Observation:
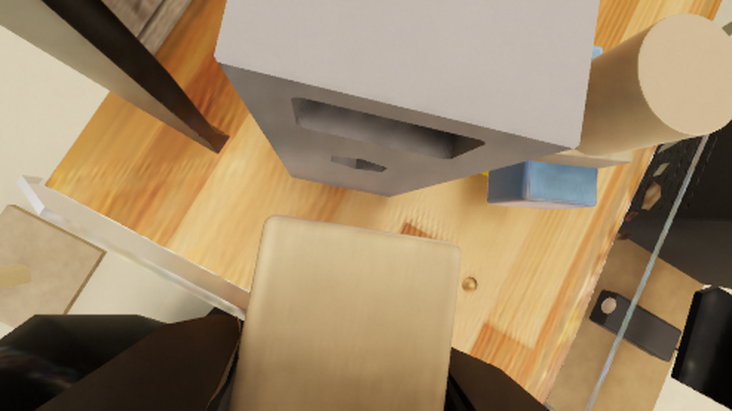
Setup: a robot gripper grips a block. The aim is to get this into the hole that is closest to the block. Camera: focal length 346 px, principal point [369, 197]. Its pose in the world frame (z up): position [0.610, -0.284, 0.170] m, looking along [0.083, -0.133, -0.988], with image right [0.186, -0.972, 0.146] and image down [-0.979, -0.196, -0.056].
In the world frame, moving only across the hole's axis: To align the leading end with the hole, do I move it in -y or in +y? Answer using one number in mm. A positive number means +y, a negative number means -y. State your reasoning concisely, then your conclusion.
Move right ≈ 0.2 mm, along [0.00, -0.99, 0.13]
Move away from the camera ≈ 2.0 mm, along [0.00, -0.13, -0.99]
y: 0.2 × -0.99 + 2.0 × -0.13 = -0.5 mm
So: -0.5
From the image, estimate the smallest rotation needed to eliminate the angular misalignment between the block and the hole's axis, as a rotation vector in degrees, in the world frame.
[0, -3, -1]
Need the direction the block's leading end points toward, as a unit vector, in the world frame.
[1.00, 0.03, -0.05]
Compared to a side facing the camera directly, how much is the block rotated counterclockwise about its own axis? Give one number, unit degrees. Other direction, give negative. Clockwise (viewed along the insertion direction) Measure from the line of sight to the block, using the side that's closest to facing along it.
-3
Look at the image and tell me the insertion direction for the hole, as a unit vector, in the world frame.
[1.00, 0.00, 0.00]
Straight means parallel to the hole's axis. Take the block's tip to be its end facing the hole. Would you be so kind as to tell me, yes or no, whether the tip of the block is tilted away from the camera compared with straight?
Yes
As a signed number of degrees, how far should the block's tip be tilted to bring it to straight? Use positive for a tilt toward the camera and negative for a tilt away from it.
+3°
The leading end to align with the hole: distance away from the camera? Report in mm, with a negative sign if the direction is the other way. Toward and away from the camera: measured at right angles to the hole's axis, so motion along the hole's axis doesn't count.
2.0
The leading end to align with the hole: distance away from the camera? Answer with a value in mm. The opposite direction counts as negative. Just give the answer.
2.0
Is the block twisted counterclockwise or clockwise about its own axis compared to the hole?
Counterclockwise
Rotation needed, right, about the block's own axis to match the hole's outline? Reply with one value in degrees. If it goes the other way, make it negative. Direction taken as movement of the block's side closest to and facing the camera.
5
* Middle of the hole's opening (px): [383, 133]
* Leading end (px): [363, 229]
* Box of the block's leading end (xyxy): [263, 211, 466, 243]
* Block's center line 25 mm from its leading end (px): [338, 391]
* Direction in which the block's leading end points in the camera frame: [0.15, -0.98, 0.13]
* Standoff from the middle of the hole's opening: 16.8 mm
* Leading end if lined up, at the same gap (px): [364, 229]
